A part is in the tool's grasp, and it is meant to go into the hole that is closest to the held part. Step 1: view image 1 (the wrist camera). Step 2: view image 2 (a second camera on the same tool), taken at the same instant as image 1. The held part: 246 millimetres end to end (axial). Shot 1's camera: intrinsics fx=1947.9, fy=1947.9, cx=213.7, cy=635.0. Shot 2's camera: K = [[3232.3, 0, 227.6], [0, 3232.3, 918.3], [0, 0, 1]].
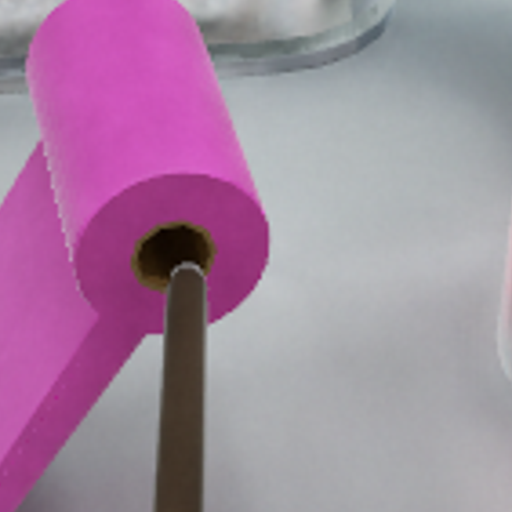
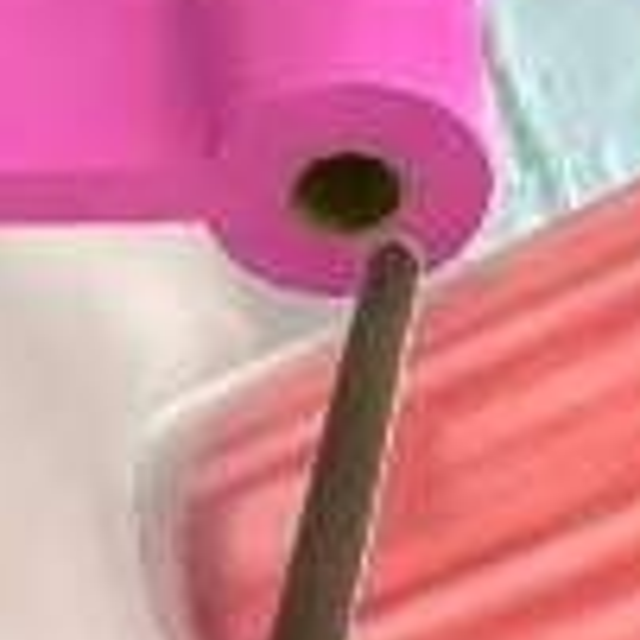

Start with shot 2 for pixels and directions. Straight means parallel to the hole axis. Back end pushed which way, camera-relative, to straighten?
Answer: Away from the camera.
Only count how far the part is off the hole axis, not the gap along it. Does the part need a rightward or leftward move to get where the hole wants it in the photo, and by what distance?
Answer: Leftward, 3.4 mm
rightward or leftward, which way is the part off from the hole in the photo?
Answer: rightward
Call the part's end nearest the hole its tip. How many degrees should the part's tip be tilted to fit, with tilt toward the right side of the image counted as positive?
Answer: -10.6°
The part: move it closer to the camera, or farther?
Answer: Farther
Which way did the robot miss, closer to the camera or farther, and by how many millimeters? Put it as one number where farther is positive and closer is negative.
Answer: -1.8 mm
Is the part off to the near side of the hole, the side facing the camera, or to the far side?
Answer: near
